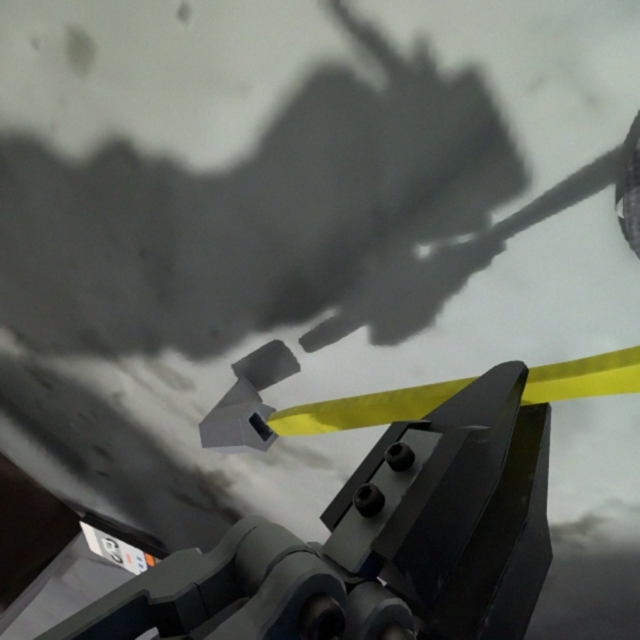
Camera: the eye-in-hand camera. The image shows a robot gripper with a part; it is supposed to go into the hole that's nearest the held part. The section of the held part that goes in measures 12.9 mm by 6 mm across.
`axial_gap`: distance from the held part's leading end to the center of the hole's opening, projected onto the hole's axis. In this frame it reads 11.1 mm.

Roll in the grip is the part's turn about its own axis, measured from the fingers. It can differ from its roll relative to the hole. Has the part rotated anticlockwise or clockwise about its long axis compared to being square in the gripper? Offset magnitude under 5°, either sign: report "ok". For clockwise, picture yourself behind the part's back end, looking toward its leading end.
Anticlockwise

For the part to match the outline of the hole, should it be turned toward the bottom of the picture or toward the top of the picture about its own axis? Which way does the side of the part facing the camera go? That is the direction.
Up

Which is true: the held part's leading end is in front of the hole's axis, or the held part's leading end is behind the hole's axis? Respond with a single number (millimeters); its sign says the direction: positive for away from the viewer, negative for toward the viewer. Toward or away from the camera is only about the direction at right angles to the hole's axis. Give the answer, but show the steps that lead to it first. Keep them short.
Leading end at (275, 424), hole at (261, 426)
Gap along the axis ≈ 11.1 mm
Pushed straight in, it lands at (261, 426)
Its miss has a component of 0.1 px away from the viewer
Scale that way ≈ 1.76 px/mm
Offset = 0.1 / 1.76 = 0.1 mm
Final answer: 0.1

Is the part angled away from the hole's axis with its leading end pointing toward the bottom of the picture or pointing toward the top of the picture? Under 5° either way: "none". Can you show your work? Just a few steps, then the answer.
Leading end at (275, 424)
50 mm back along its center line: (355, 412)
If it were straight, that would be at (356, 414)
The difference has a component of 1.8 px toward the top of the picture
At about 2.84 px/mm, that's 1.8 / 2.84 = 0.6 mm
Its back end leans asin(0.6 / 50) = 1° that way, so its leading end points toward the bottom of the picture
Final answer: none
